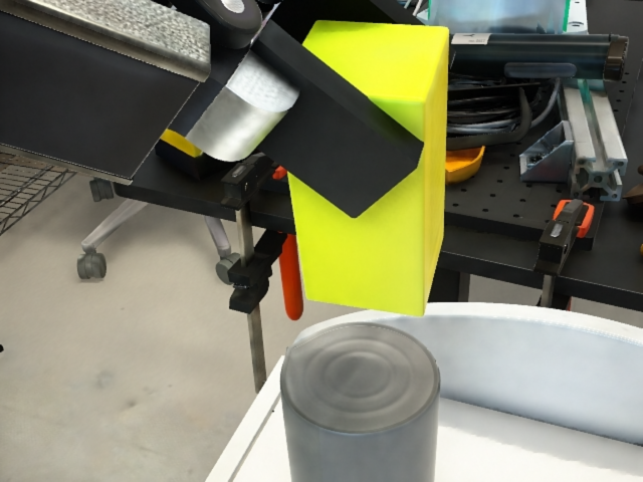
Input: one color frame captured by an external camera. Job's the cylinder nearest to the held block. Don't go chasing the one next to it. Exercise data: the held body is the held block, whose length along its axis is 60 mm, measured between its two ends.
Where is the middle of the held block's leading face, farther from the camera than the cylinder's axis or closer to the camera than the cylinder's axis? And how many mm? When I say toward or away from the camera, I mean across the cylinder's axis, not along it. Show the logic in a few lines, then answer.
Lower end at (376, 268), cylinder at (357, 372)
Gap along the axis ≈ 31.8 mm
Pushed straight on, it lands at (377, 359)
Its miss has a component of 12.7 px farther from the camera
Scale that way ≈ 2.57 px/mm
Offset = 12.7 / 2.57 = 4.9 mm
=> 4.9 mm farther
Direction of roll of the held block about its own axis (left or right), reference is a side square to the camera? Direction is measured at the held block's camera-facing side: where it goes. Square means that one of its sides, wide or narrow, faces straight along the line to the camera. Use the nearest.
Left
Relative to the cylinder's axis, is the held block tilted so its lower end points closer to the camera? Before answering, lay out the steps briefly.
If it were straight, the held block would be seen about 53° from end-on
It's seen about 45° from end-on
Its rear end leans 53 - 45 = 8° closer to the camera, so its lower end points farther from the camera
=> No
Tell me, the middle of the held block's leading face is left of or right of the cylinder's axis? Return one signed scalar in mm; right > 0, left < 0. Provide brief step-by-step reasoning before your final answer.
Lower end at (376, 268), cylinder at (357, 372)
Gap along the axis ≈ 31.8 mm
Pushed straight on, it lands at (377, 359)
Its miss has a component of 20.6 px right
Scale that way ≈ 3.64 px/mm
Offset = 20.6 / 3.64 = 5.7 mm
=> 5.7
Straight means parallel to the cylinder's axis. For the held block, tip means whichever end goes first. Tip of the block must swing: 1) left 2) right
1
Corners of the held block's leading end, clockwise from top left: (336, 223), (443, 237), (423, 319), (305, 301)
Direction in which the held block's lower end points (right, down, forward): [0.09, 0.73, 0.68]
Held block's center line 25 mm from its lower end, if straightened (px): (375, 183)
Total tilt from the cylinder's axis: 8°
